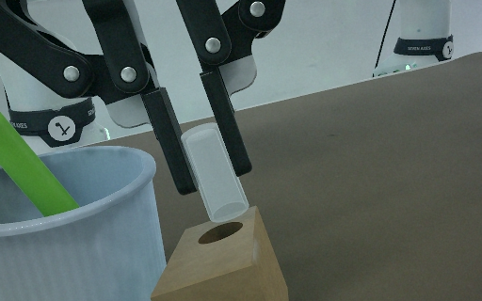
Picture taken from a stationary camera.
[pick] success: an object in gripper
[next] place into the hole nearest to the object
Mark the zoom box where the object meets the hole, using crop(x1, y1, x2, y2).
crop(150, 100, 320, 270)
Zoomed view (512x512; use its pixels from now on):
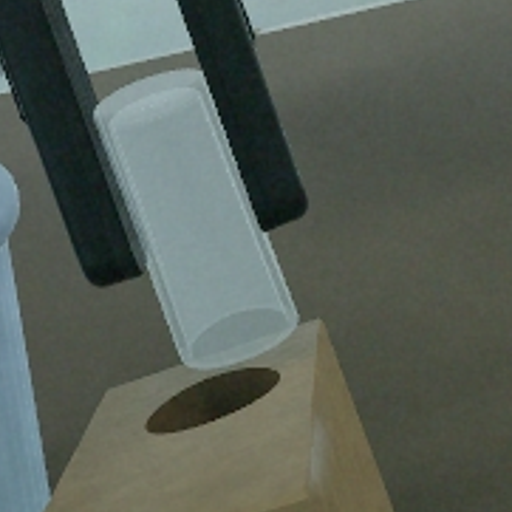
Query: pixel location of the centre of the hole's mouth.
(212, 398)
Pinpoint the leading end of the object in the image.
(239, 335)
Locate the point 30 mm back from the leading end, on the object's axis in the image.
(159, 123)
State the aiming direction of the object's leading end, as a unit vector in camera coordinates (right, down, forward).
[0.31, 0.90, 0.31]
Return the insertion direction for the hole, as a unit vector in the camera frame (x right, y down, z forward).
[0.34, 0.93, 0.14]
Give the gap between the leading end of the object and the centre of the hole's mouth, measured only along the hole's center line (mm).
4 mm
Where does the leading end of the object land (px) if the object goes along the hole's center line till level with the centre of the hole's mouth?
(250, 366)
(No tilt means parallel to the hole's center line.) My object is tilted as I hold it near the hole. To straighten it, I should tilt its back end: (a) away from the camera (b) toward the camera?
a
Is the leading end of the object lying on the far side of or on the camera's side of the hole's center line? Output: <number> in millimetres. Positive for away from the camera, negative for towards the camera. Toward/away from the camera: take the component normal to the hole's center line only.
+7
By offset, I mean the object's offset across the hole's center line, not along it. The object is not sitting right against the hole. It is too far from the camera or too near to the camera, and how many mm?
Too far from the camera, by 7 mm.
